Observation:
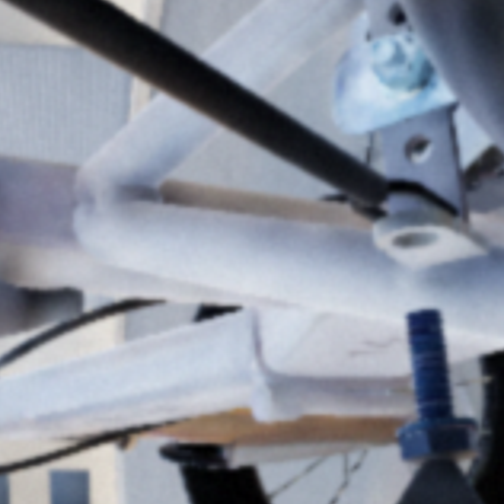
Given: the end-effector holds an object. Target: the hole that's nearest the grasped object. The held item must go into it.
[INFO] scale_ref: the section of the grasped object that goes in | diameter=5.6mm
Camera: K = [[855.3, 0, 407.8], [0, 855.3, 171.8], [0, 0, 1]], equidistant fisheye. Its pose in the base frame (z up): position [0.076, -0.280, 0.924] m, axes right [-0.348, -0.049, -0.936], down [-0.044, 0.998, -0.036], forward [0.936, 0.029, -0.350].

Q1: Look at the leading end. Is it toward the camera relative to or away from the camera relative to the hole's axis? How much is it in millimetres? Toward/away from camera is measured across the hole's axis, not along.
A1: away, 3 mm
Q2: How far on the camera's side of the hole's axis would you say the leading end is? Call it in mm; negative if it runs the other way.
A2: -3
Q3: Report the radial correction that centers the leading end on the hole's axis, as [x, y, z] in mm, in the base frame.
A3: [-2.7, -1.4, 1.2]
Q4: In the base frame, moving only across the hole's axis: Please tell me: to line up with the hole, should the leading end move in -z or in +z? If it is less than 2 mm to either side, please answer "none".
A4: none
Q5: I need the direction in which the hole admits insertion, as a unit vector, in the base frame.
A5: [0.45, -0.89, -0.02]
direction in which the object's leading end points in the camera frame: [-0.11, -0.87, 0.48]
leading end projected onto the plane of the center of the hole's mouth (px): (416, 246)
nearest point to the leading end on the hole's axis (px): (423, 310)
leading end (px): (423, 315)
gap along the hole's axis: 11 mm
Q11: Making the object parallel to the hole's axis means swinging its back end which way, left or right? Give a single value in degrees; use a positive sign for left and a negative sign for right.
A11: +1
